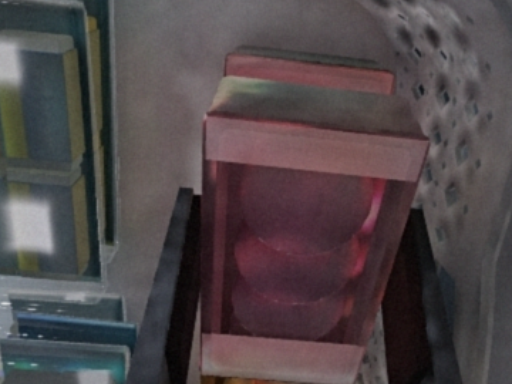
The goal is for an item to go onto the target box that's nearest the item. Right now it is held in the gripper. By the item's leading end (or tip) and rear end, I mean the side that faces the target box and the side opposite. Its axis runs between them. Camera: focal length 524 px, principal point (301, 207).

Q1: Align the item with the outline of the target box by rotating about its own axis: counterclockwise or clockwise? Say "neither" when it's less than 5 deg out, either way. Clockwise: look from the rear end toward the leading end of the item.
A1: neither

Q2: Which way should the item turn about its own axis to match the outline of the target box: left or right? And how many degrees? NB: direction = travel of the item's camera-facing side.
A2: 0 deg

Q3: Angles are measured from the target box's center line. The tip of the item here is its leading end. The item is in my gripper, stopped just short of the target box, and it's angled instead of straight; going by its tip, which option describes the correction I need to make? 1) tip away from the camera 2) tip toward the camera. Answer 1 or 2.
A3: 1

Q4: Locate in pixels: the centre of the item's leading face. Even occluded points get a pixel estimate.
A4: (295, 226)

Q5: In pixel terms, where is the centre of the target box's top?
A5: (293, 206)

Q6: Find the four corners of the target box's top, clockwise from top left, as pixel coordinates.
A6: (222, 50), (399, 70), (348, 327), (209, 316)

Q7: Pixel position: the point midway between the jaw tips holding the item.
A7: (297, 228)

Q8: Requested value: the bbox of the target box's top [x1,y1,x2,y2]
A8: [209, 50, 399, 327]

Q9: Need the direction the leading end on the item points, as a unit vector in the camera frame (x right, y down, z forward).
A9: [0.00, -0.60, 0.80]

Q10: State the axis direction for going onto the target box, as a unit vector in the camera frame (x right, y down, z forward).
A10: [-0.02, -0.43, 0.90]

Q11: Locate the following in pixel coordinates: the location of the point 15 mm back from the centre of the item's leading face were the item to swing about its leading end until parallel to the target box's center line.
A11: (296, 252)

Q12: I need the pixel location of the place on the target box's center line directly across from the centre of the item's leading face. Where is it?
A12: (294, 227)

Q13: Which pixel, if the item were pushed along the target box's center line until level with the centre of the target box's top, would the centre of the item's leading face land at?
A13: (295, 206)

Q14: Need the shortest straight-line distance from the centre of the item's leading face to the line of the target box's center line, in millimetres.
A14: 0.4
